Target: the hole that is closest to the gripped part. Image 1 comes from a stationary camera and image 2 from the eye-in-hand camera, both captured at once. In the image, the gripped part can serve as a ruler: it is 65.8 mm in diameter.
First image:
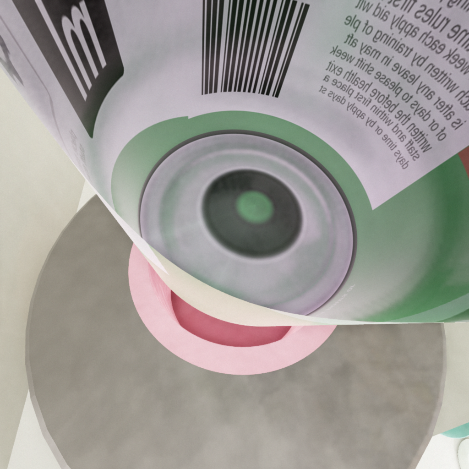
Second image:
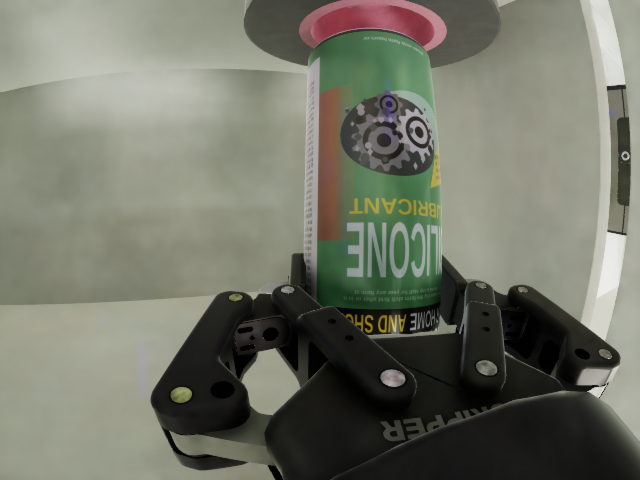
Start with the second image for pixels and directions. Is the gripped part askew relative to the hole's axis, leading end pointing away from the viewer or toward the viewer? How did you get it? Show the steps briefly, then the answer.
If it were straight, the gripped part would be seen about 69° from end-on
It's seen about 57° from end-on
Its rear end leans 69 - 57 = 12° toward the viewer, so its leading end points away from the viewer
Answer: Away

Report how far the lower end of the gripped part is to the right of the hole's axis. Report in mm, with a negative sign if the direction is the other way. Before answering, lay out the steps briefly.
Leading end at (368, 61), hole at (373, 34)
Gap along the axis ≈ 17.8 mm
Pushed straight in, it lands at (367, 33)
Its miss has a component of 5.2 px to the left
Scale that way ≈ 1.79 px/mm
Offset = 5.2 / 1.79 = 2.9 mm
Answer: -2.9

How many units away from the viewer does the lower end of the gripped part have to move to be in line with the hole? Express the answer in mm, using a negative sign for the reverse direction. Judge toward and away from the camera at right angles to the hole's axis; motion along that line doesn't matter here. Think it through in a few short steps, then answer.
The second image: leading end at (368, 61), hole at (373, 34)
The first image: leading end at (251, 213), hole at (240, 245)
Let g be the gap along the axis, d the offset away from the second image's camera, and s the offset to the right in the second image
s ≈ -2.9 mm
In the second image it looks 15.6 mm out along the axis: 0.9 g + 0.44 d = 15.6
In the first image it looks 2.5 mm across the axis (right is positive): -0.75 d - 0.66 s = 2.5
Solving: g = 17.7 mm, d = -0.8 mm
Answer: 0.8

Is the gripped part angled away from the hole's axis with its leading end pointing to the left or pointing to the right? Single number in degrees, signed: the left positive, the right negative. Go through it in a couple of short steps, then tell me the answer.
Leading end at (368, 61)
50 mm back along its center line: (372, 145)
If it were straight, that would be at (369, 149)
The difference has a component of 2.2 px to the right
At about 1.94 px/mm, that's 2.2 / 1.94 = 1.1 mm
Its rear end leans asin(1.1 / 50) = 1° that way, so its leading end points to the left
Answer: 1
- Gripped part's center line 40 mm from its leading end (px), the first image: (318, 69)
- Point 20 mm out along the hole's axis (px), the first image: (244, 211)
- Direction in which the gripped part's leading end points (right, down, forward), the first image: [-0.16, 0.41, 0.90]
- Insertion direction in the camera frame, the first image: [-0.04, 0.57, 0.82]
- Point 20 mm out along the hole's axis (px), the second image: (374, 65)
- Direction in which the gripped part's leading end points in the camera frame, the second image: [0.01, -1.00, 0.03]
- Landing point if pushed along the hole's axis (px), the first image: (247, 243)

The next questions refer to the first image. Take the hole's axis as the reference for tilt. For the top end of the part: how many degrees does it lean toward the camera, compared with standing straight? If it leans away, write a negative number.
+9°

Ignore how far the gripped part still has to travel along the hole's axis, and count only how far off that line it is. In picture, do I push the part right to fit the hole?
No
